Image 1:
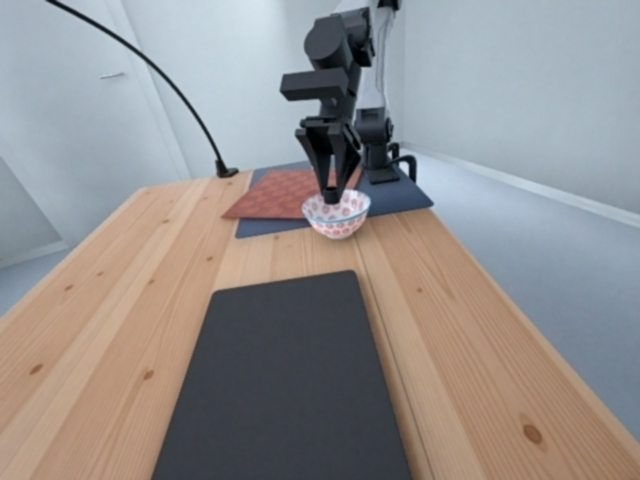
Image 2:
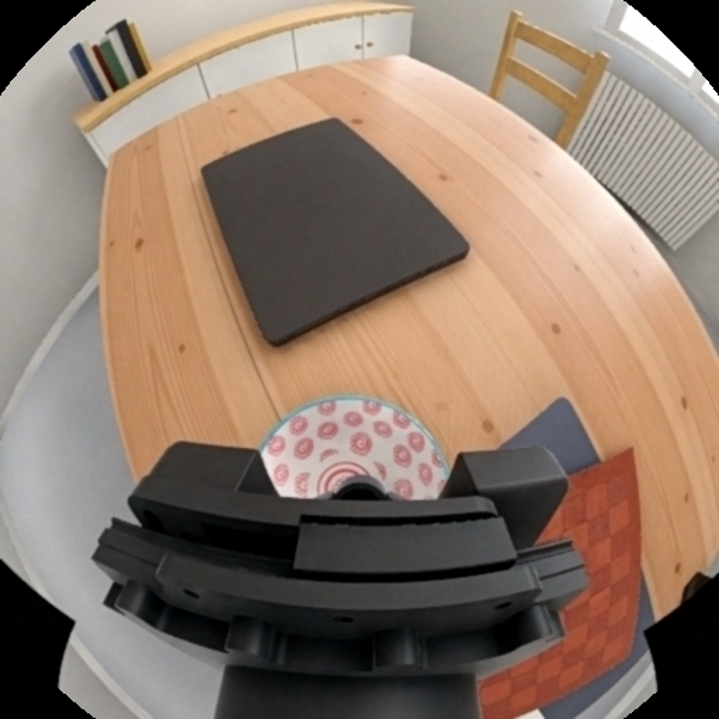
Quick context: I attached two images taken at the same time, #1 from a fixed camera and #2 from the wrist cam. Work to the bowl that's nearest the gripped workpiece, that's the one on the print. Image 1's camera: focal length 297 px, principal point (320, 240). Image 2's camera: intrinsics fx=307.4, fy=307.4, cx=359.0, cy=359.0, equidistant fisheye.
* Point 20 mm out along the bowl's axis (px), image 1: (334, 193)
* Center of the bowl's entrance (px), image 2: (347, 497)
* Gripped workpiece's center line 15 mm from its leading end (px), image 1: (331, 194)
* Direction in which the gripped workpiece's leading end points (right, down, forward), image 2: [0.02, 0.20, 0.98]
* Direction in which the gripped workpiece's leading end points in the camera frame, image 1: [0.08, 0.88, 0.46]
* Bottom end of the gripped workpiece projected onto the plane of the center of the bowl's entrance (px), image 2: (360, 498)
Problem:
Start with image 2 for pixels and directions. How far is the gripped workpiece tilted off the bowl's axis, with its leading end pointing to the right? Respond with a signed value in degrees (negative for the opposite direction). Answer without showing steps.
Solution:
+1
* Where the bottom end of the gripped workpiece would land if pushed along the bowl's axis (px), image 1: (332, 203)
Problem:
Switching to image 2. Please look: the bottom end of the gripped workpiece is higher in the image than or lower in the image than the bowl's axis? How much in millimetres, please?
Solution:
Lower, 0.4 mm
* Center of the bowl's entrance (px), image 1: (336, 203)
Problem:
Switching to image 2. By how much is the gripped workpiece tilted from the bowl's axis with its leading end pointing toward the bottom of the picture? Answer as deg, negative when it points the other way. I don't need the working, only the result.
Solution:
-7
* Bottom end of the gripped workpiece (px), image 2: (360, 498)
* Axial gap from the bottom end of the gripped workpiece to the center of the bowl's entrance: 2.1 mm
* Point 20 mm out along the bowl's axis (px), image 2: (346, 502)
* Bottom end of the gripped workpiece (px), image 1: (332, 202)
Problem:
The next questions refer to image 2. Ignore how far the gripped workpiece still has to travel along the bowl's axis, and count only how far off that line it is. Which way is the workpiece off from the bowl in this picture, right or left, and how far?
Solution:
Right, 7.3 mm
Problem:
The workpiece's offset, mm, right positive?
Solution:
7.3 mm
